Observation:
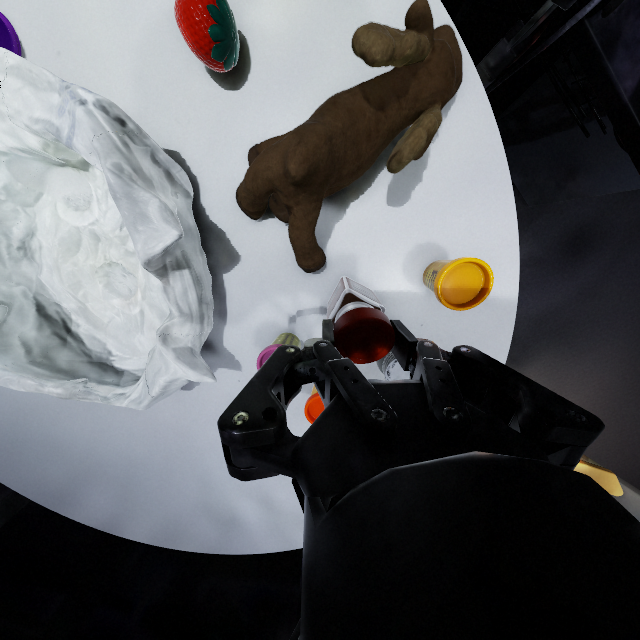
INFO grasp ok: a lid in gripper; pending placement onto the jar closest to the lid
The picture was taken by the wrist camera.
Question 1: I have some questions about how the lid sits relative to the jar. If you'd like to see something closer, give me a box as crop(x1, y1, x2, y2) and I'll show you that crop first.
crop(300, 280, 410, 390)
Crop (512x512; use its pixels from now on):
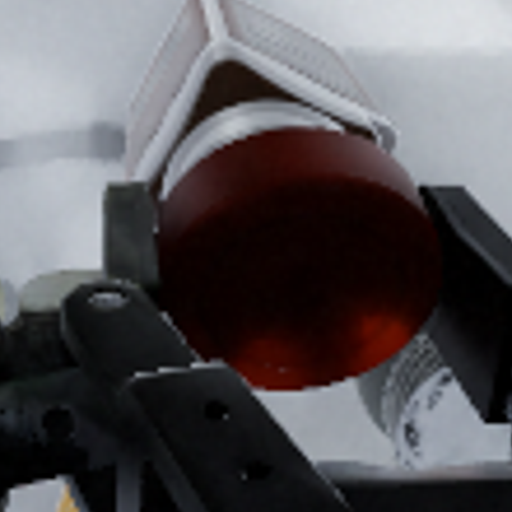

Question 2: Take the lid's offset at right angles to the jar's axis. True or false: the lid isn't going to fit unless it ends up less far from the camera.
False

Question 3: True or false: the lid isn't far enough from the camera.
True

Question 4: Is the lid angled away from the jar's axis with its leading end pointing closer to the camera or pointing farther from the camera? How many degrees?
16 degrees closer

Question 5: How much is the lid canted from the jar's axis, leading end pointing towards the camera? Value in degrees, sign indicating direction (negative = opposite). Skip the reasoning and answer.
16
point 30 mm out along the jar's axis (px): [296, 312]
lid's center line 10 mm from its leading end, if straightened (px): [293, 264]
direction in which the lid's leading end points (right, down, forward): [-0.02, -0.59, 0.81]
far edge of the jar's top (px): [302, 327]
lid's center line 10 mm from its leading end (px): [296, 279]
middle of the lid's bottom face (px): [285, 239]
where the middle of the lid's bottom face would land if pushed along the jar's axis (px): [280, 221]
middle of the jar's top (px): [273, 232]
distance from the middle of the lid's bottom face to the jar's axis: 2 mm
